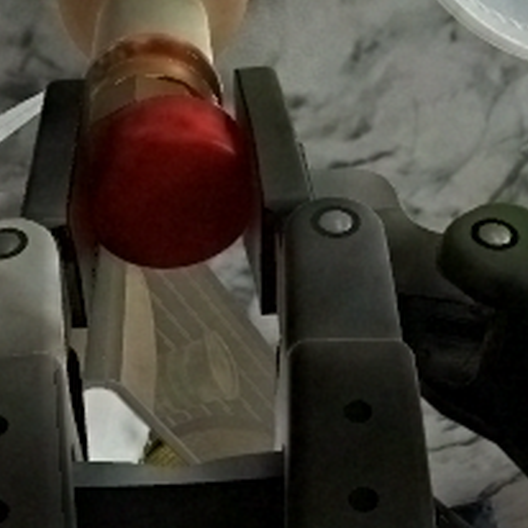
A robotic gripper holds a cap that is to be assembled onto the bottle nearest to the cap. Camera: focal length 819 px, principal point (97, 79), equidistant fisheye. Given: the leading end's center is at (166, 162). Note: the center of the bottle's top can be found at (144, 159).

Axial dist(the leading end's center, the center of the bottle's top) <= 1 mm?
Yes
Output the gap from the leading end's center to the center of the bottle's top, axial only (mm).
0.6 mm
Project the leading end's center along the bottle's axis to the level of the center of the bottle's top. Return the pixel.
(166, 160)
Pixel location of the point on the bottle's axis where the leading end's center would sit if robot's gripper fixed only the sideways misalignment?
(143, 161)
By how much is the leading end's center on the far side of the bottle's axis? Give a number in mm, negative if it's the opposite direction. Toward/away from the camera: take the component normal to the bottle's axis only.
0.1
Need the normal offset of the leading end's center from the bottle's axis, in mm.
3.5 mm
